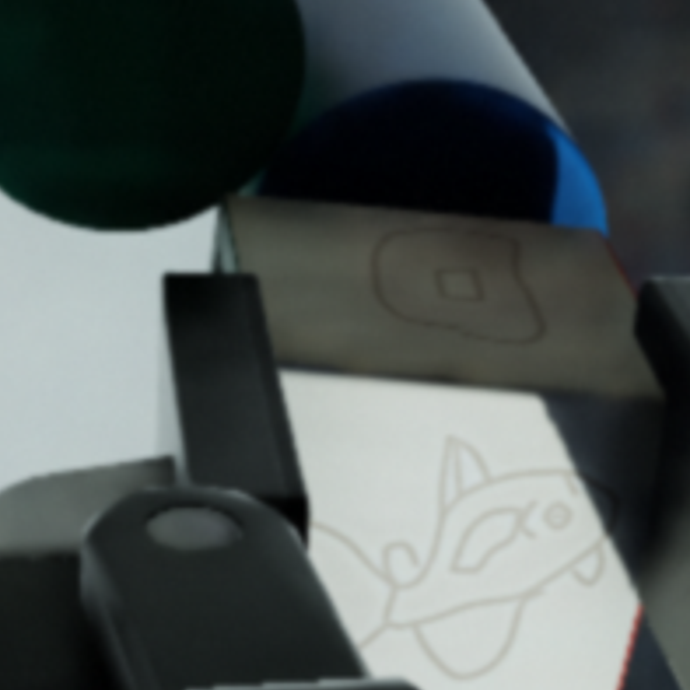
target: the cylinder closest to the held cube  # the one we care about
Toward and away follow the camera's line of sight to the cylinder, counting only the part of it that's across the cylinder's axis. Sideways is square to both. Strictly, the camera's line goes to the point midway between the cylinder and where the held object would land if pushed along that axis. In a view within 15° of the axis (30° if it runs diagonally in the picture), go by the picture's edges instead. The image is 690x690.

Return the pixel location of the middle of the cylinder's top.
(426, 257)

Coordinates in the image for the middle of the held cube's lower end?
(379, 373)

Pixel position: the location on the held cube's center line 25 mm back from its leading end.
(428, 535)

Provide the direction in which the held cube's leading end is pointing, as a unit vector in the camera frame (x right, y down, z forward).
[-0.02, -0.45, 0.89]

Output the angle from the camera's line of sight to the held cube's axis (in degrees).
29 degrees

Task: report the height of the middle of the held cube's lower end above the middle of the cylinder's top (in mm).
2 mm

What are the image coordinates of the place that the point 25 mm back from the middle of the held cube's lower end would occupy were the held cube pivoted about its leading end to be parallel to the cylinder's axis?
(432, 516)

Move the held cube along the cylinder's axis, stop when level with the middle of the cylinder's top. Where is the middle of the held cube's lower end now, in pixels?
(375, 361)

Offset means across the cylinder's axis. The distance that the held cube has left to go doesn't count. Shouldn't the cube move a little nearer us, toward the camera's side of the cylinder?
Yes

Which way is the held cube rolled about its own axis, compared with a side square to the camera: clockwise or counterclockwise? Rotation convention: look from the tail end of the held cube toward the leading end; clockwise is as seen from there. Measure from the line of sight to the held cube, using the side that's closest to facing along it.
clockwise

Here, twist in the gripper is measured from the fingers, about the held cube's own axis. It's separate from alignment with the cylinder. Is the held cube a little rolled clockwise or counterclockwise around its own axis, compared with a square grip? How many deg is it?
clockwise, 5 degrees

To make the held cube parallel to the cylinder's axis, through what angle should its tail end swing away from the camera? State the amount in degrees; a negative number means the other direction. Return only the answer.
-3

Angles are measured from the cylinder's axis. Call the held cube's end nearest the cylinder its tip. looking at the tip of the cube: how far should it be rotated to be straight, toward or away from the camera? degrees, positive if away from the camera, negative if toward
+3°

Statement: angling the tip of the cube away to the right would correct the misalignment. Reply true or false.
false

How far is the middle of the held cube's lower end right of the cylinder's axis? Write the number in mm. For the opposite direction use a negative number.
-7

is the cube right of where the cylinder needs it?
no

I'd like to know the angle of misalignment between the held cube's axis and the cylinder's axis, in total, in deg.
4 degrees
